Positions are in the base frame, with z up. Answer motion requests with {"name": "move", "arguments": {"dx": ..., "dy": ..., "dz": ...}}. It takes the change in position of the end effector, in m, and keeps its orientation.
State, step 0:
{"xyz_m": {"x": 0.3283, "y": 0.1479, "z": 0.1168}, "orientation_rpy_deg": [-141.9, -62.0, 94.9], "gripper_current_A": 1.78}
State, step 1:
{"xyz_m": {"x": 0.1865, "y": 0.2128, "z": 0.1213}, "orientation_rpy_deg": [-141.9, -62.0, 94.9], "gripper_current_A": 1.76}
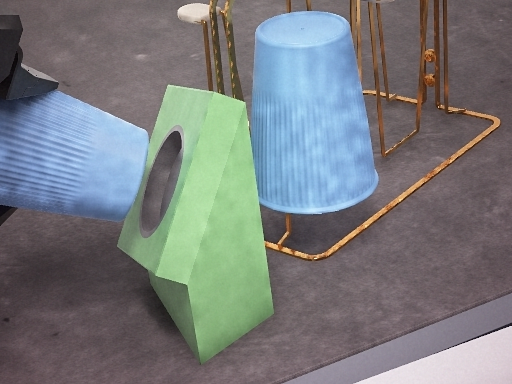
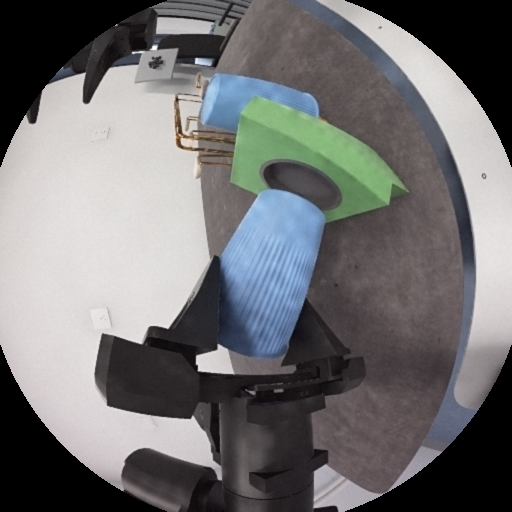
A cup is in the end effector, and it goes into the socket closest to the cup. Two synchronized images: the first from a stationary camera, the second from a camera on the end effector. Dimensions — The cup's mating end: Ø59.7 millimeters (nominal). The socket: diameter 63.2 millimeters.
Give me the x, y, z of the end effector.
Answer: {"x": 0.1865, "y": 0.2128, "z": 0.1213}
